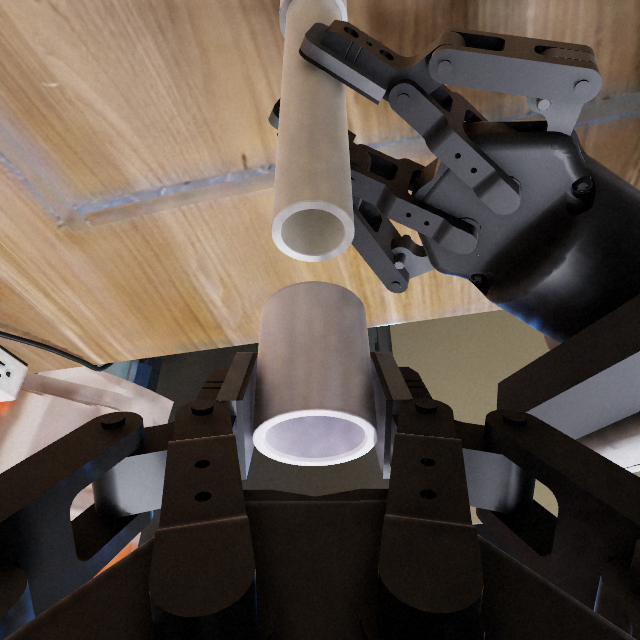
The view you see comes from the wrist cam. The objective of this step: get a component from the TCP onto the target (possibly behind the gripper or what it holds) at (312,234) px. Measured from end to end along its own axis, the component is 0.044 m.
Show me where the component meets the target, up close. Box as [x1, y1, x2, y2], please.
[160, 140, 540, 520]
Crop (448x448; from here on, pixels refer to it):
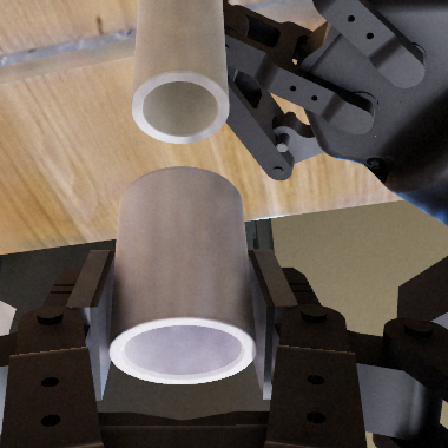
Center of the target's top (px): (180, 111)
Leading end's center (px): (180, 207)
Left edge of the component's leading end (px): (119, 207)
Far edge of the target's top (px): (179, 144)
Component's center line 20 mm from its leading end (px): (181, 268)
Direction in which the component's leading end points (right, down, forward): [-0.02, -0.78, 0.63]
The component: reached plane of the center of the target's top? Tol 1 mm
No
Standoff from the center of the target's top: 2.06 cm
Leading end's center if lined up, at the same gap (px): (179, 169)
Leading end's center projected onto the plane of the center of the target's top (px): (181, 151)
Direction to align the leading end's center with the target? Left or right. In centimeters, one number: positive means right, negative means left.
-0.04
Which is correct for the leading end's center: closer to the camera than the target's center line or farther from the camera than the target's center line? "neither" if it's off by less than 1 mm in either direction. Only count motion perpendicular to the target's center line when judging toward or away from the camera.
Farther
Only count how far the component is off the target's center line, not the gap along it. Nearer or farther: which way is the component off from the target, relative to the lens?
Farther
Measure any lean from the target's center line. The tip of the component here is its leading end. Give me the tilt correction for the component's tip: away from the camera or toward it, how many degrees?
Toward the camera, 3°
